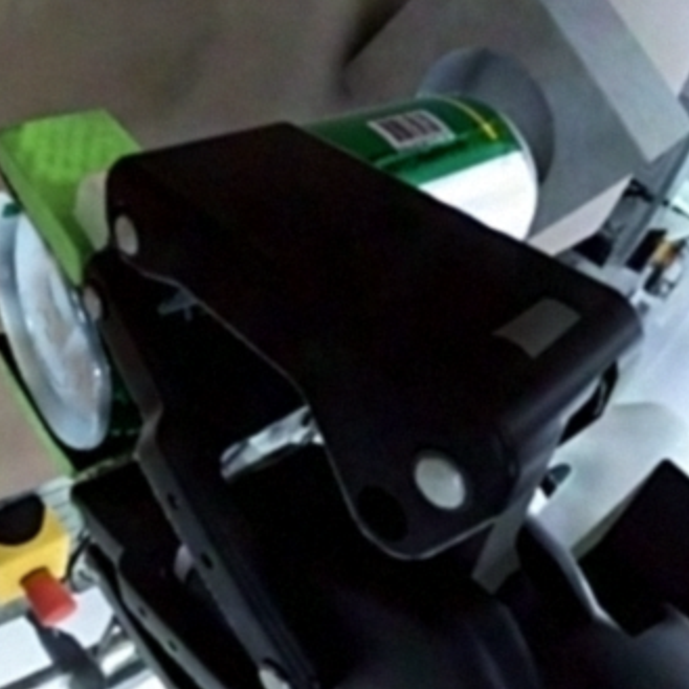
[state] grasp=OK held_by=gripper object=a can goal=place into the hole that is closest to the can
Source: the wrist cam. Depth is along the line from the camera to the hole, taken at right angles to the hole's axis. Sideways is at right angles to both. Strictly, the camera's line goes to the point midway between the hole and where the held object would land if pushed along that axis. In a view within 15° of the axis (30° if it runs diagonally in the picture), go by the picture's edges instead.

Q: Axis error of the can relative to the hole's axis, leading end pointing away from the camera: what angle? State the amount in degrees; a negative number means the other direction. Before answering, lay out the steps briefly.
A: If it were straight, the can would be seen about 37° from end-on
It's seen about 39° from end-on
Its tail end leans 39 - 37 = 2° further from the camera, so its leading end points nearer to the camera
So: -2

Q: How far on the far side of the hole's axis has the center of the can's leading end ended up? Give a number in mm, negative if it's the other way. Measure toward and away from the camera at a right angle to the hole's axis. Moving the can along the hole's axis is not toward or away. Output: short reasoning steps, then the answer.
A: Leading end at (470, 177), hole at (480, 130)
Gap along the axis ≈ 31.8 mm
Pushed straight in, it lands at (521, 152)
Its miss has a component of 29.2 px nearer to the camera
Scale that way ≈ 2.45 px/mm
Offset = 29.2 / 2.45 = 11.9 mm
So: -11.9

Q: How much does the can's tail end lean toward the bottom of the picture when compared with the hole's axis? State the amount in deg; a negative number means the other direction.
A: -4
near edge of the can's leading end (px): (531, 152)
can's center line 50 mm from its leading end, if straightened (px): (359, 229)
